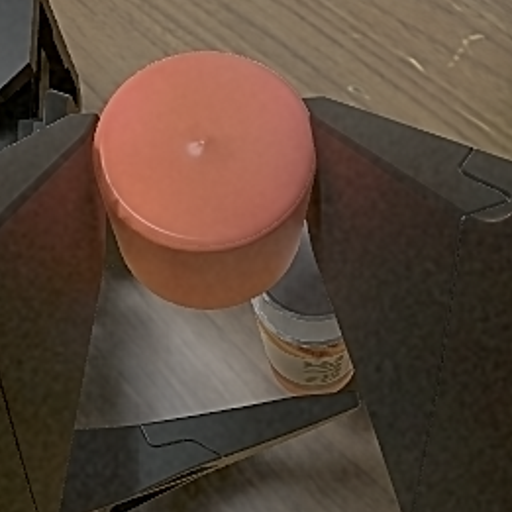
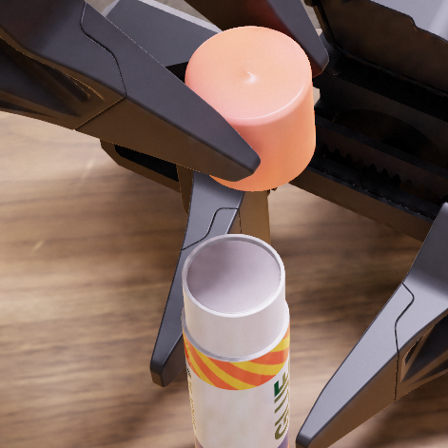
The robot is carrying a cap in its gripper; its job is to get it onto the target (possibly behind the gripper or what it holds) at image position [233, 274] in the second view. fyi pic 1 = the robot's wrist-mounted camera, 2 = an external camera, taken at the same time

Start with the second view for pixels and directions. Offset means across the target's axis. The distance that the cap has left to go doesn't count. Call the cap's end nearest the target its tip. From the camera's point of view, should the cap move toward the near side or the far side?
Toward the near side.
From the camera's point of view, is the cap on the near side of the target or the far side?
The far side.
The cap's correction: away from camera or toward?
Toward the camera.
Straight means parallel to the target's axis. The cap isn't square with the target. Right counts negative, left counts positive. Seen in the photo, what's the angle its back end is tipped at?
3°
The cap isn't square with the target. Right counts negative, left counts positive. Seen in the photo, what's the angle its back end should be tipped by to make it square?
-3°
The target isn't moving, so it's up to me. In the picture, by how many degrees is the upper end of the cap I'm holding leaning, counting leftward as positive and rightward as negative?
3°
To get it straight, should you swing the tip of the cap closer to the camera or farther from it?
closer
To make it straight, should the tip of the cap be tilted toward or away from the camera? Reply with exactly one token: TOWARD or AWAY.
TOWARD
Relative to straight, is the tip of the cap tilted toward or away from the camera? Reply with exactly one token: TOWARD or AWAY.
AWAY
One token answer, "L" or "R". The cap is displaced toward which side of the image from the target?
R
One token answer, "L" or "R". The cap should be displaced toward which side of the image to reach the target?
L
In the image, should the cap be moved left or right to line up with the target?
Left
